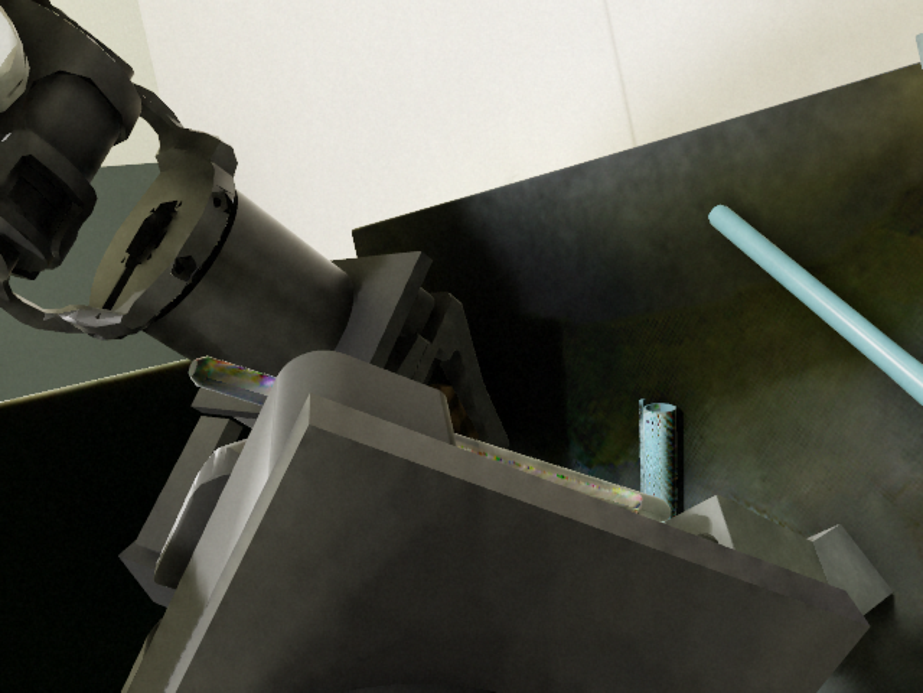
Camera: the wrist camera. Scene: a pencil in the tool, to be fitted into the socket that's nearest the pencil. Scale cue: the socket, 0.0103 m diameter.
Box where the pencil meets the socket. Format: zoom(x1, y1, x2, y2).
zoom(590, 460, 760, 630)
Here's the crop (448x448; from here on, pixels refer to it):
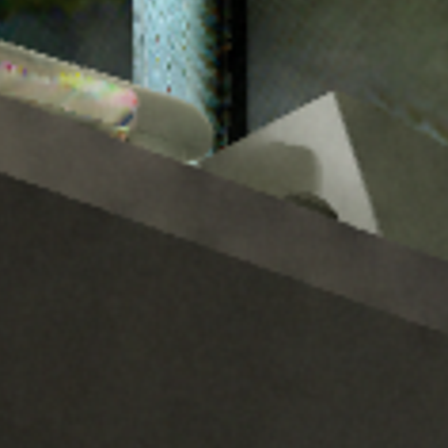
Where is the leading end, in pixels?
(195, 138)
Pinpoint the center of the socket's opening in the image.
(297, 242)
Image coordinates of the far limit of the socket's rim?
(258, 224)
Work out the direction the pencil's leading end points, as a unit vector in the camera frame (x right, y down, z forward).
[0.77, 0.29, 0.57]
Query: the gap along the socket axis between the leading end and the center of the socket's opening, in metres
0.0189 m
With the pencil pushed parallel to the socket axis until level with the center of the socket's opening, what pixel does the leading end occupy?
(300, 185)
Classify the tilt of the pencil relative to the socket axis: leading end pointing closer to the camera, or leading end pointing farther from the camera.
closer
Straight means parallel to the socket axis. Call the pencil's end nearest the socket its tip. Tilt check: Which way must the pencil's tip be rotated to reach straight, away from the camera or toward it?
The tip must be rotated 4° away from the camera.
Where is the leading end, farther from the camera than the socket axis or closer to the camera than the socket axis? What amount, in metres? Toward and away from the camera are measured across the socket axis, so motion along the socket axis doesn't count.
farther, 0.0023 m
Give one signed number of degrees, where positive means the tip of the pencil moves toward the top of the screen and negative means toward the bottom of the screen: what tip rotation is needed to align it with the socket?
-5
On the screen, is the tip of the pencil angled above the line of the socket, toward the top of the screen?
Yes
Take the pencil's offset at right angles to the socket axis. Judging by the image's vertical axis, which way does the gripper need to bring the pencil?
Down
